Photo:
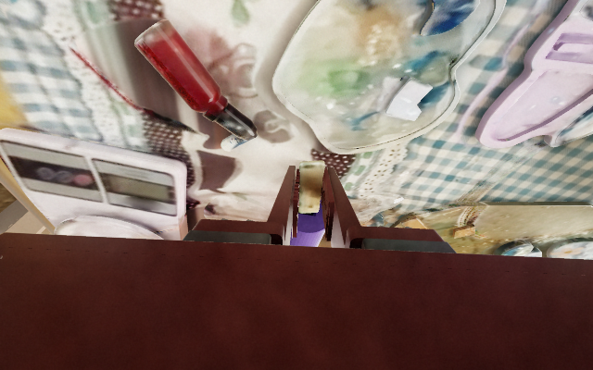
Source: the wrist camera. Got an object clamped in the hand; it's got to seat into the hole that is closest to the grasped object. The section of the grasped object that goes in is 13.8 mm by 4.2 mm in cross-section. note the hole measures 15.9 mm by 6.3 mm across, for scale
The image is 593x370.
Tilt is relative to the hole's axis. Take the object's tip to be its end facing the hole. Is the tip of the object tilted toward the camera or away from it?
toward
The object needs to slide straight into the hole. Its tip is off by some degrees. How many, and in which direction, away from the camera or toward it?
6 degrees, toward the camera.
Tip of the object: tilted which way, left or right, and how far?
13° to the right
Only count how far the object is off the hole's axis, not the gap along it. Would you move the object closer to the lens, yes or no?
No
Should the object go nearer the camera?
No
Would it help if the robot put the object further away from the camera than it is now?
Yes
